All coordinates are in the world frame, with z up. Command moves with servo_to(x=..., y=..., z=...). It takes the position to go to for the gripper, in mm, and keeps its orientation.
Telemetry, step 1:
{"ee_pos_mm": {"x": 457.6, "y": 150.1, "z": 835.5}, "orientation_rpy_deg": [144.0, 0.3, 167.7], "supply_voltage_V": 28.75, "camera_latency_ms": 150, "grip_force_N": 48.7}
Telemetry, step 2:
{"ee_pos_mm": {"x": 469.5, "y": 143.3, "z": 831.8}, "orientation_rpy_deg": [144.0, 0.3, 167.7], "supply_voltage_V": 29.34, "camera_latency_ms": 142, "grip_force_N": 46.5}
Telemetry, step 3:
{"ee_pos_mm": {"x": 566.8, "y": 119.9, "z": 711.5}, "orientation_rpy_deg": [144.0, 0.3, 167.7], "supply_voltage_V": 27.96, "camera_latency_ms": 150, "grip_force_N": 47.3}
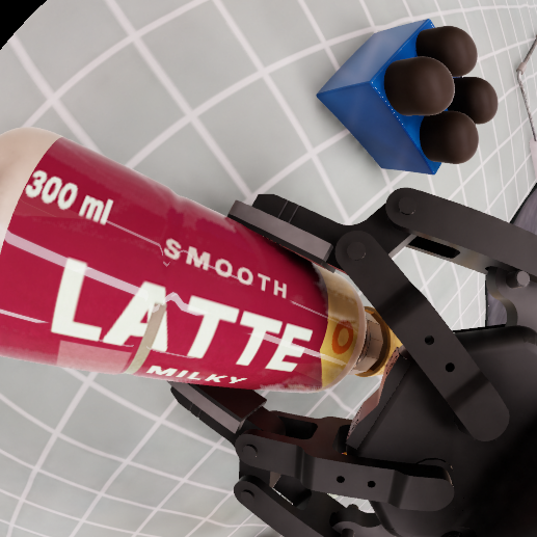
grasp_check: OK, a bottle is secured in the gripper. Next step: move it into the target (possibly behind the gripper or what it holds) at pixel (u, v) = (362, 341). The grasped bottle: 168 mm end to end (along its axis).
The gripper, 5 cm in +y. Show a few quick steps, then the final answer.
Now at {"x": 566.8, "y": 119.9, "z": 711.5}
Move by {"x": 0.0, "y": 50.0, "z": 0.0}
x: 566.8 + 0.0 = 566.8
y: 119.9 + 50.0 = 169.9
z: 711.5 + 0.0 = 711.5
Final answer: servo_to(x=566.8, y=169.9, z=711.5)
